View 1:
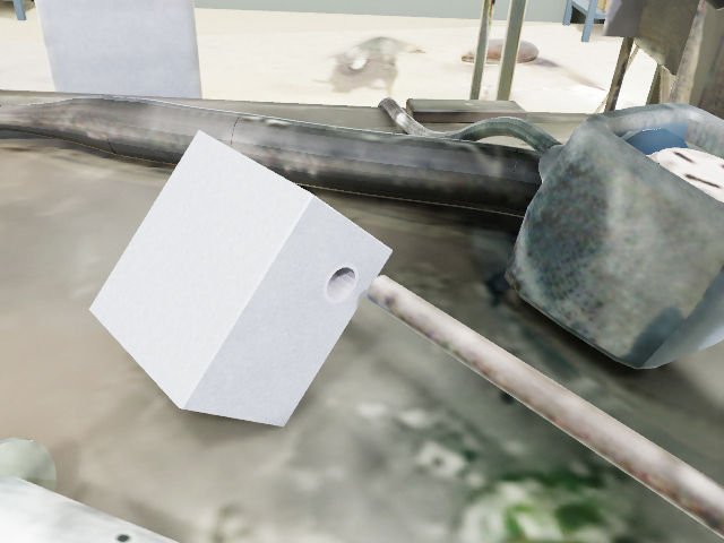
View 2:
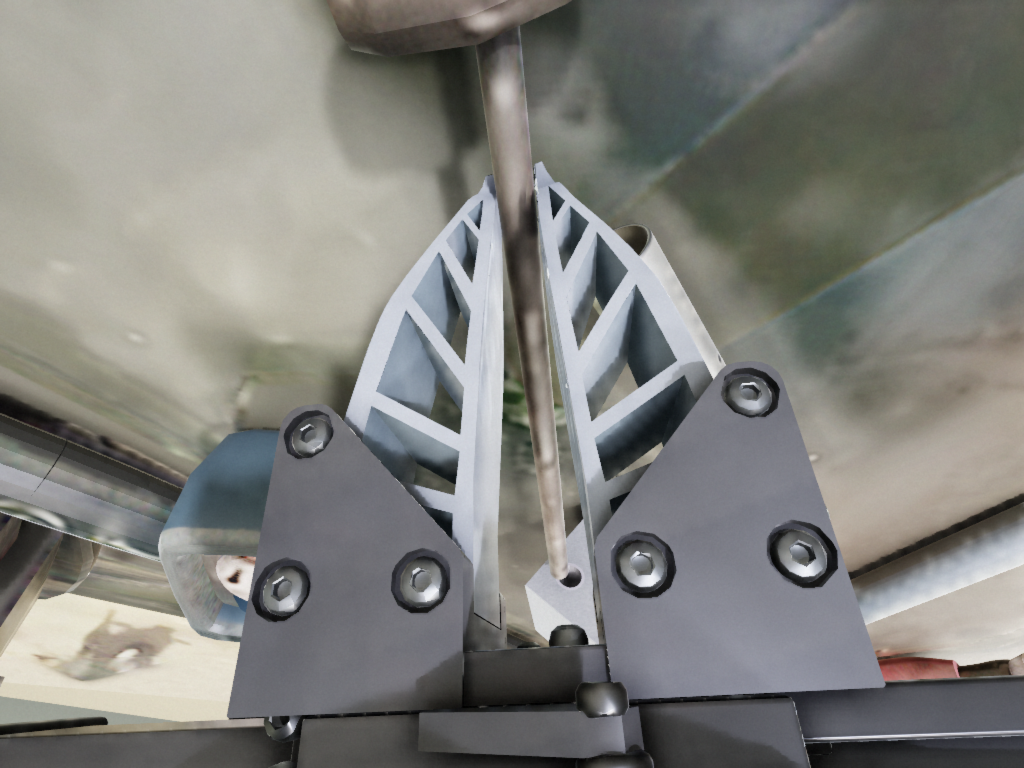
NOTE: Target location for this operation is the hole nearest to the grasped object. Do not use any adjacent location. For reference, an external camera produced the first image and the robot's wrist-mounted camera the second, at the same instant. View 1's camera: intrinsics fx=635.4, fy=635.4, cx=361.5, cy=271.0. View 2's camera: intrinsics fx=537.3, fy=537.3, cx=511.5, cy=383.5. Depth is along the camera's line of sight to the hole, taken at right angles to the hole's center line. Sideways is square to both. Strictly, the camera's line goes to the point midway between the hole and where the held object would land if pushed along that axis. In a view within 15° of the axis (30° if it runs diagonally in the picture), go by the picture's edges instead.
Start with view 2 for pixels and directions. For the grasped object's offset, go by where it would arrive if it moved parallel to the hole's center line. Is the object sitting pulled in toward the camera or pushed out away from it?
Pulled in toward the camera, 2 mm.
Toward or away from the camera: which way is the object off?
Toward the camera
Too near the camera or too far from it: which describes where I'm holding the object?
Too near the camera.
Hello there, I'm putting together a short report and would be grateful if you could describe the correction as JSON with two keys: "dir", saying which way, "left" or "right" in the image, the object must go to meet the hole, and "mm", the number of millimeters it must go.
{"dir": "right", "mm": 4}
